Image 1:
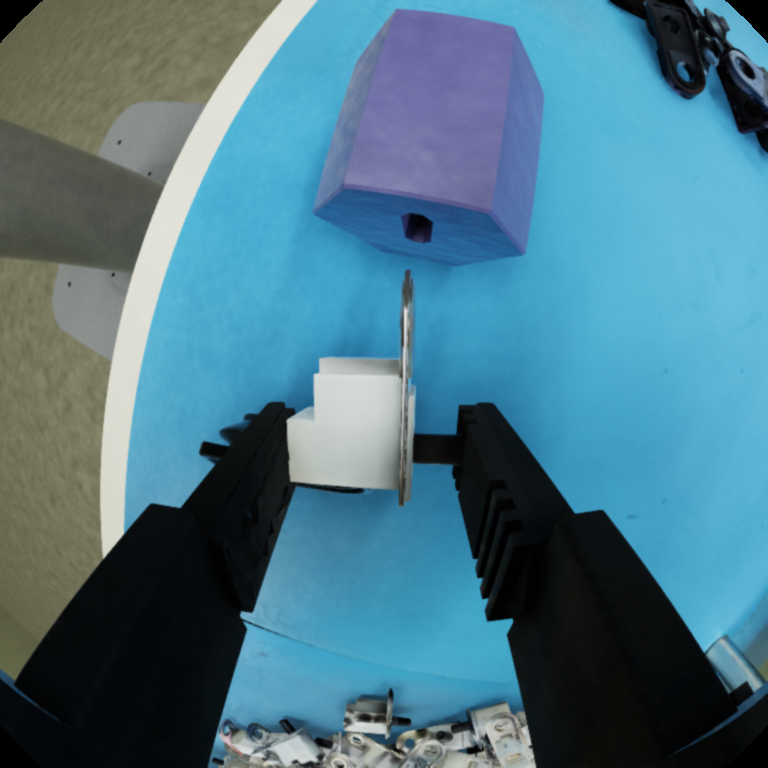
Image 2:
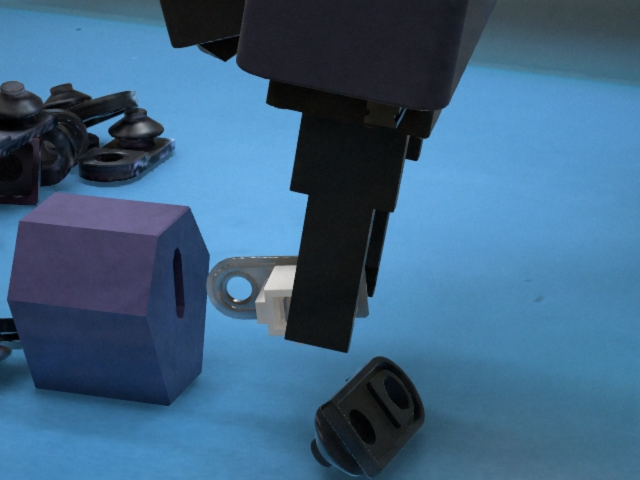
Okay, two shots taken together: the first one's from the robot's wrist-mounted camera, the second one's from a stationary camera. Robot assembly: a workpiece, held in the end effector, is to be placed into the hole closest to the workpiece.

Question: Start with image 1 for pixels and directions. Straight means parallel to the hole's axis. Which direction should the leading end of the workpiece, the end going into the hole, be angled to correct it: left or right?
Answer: right
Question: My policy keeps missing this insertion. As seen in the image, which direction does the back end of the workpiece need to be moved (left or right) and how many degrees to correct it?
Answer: Left, 10.7 degrees
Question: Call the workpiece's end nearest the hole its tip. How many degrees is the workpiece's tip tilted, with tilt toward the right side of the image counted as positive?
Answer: -10.7°
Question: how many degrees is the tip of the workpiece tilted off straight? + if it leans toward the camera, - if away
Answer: -3.8°
